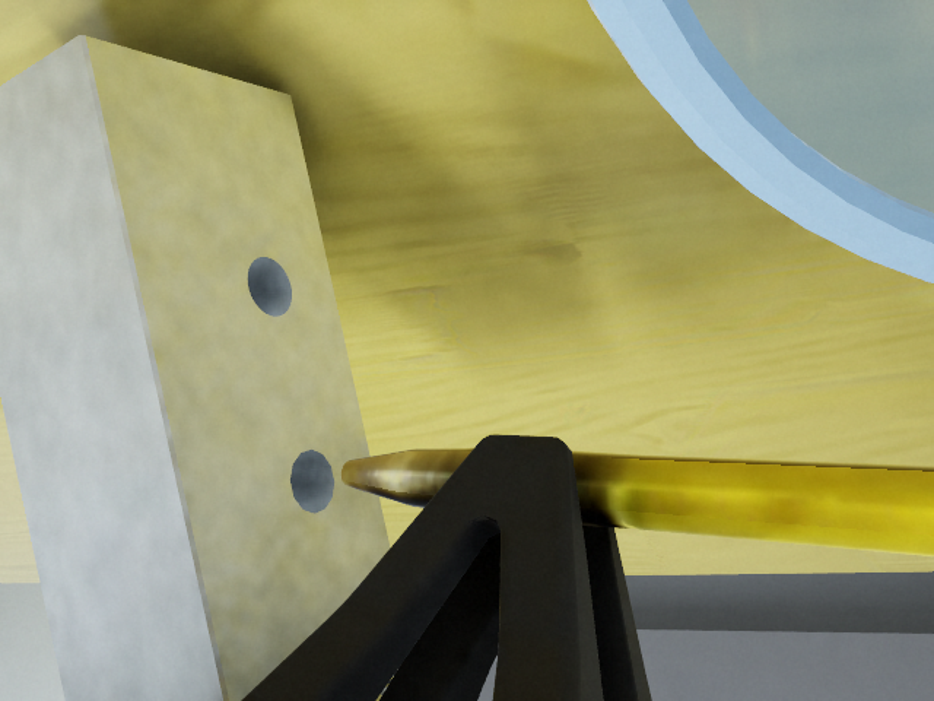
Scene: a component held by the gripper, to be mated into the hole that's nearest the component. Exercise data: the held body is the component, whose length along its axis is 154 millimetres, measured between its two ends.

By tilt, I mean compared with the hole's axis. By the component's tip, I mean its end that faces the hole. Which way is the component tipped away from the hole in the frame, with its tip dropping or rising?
rising
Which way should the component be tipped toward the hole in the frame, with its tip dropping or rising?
dropping
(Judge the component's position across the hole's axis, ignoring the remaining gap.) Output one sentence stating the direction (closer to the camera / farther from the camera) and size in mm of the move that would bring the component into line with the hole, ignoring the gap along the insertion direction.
Move it 3.9 mm farther from the camera.
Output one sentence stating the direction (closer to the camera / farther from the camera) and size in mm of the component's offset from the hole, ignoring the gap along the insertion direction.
The component is 3.9 mm closer to the camera.
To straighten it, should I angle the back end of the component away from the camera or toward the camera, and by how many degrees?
Away from the camera, 5 degrees
